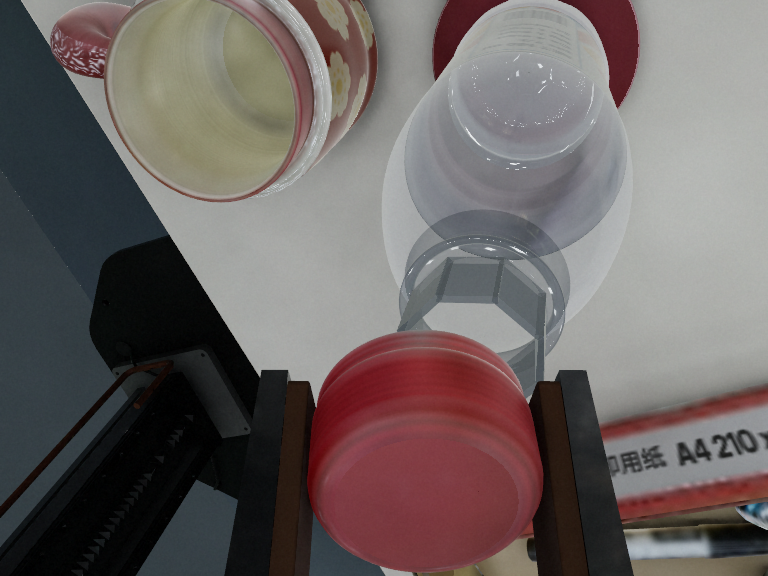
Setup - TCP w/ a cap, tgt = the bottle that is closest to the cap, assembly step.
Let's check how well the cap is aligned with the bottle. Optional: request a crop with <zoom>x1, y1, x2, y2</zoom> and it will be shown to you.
<zoom>250, 180, 620, 550</zoom>
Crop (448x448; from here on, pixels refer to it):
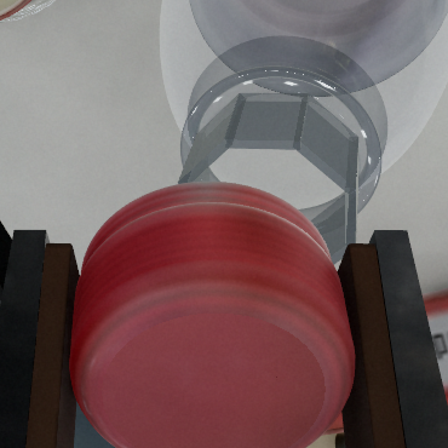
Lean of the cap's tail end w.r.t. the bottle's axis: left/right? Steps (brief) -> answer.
Leading end at (206,282)
10 mm back along its center line: (209,340)
If it were straight, that would be at (190,338)
The difference has a component of 18.9 px right
At about 8.64 px/mm, that's 18.9 / 8.64 = 2.2 mm
Its tail end leans asin(2.2 / 10) = 13° that way, so its leading end points left
Answer: right
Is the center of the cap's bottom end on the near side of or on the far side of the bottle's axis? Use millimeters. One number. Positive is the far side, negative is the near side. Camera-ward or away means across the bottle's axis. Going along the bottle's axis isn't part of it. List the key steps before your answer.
Leading end at (206,282), bottle at (265,216)
Gap along the axis ≈ 17.6 mm
Pushed straight on, it lands at (228,203)
Its miss has a component of 2.6 px to the near side
Scale that way ≈ 5.6 px/mm
Offset = 2.6 / 5.6 = 0.5 mm
Answer: -0.5
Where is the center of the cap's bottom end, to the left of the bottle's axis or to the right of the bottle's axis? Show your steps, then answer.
Leading end at (206,282), bottle at (265,216)
Gap along the axis ≈ 17.6 mm
Pushed straight on, it lands at (228,203)
Its miss has a component of 38.9 px left
Scale that way ≈ 6.98 px/mm
Offset = 38.9 / 6.98 = 5.6 mm
Answer: left
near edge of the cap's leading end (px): (229,179)
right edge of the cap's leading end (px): (328,297)
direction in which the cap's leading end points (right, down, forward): [0.01, -0.51, 0.86]
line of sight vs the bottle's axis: 36°
